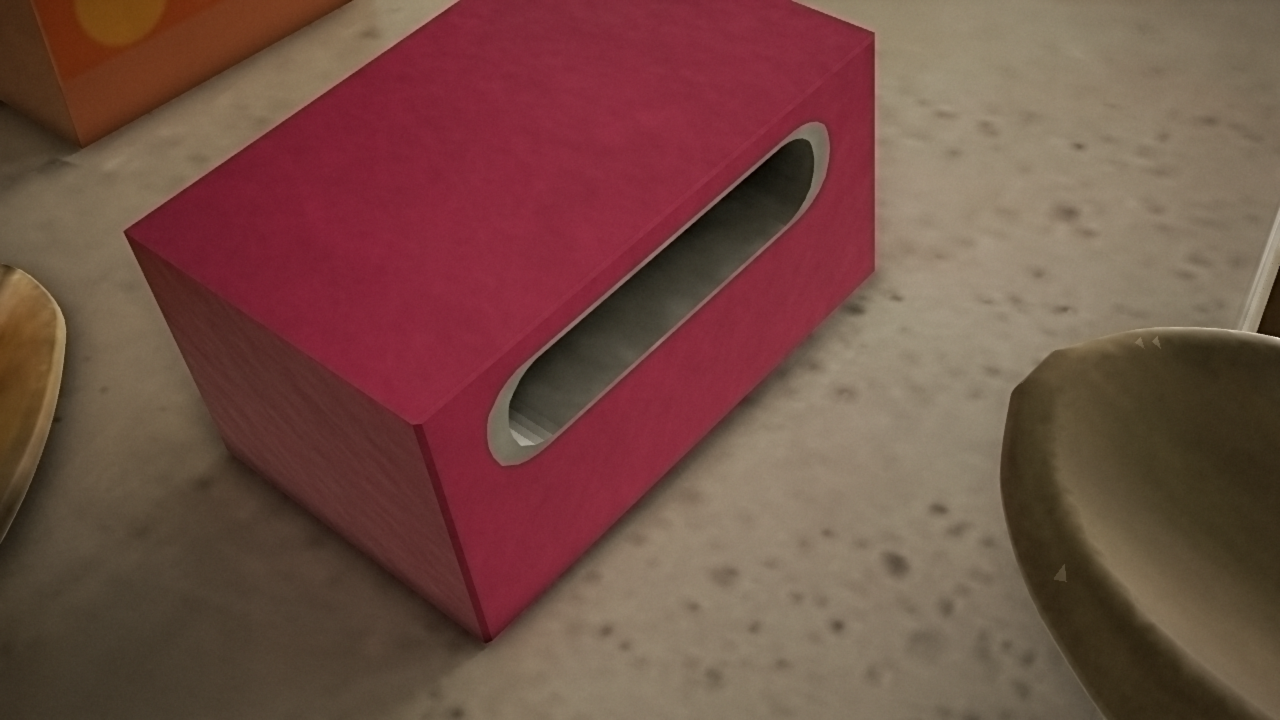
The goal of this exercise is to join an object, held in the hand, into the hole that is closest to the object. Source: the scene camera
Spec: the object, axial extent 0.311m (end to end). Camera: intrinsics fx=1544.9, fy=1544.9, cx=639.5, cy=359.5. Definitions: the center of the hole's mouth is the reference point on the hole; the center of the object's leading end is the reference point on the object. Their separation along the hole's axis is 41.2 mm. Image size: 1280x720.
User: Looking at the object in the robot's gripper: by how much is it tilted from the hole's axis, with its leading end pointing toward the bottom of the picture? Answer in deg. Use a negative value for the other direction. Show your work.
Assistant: Leading end at [1027, 376]
20 mm back along its center line: [1186, 488]
If it were straight, that would be at [1199, 461]
The difference has a component of 29.6 px toward the bottom of the picture
At about 9.82 px/mm, that's 29.6 / 9.82 = 3.0 mm
Its tail end leans asin(3.0 / 20) = 9° that way, so its leading end points toward the top of the picture
Answer: -9
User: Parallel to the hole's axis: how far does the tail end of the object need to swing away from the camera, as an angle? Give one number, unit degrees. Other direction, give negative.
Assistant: -8
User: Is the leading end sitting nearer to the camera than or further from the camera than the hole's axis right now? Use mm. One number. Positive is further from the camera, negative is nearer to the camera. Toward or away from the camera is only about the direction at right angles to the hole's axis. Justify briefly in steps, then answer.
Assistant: Leading end at [1027, 376], hole at [672, 285]
Gap along the axis ≈ 41.2 mm
Pushed straight in, it lands at [731, 230]
Its miss has a component of 27.4 px further from the camera
Scale that way ≈ 4.24 px/mm
Offset = 27.4 / 4.24 = 6.5 mm
Answer: 6.5
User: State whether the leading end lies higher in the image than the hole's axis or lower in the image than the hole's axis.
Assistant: higher
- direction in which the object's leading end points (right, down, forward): [-0.72, -0.57, 0.38]
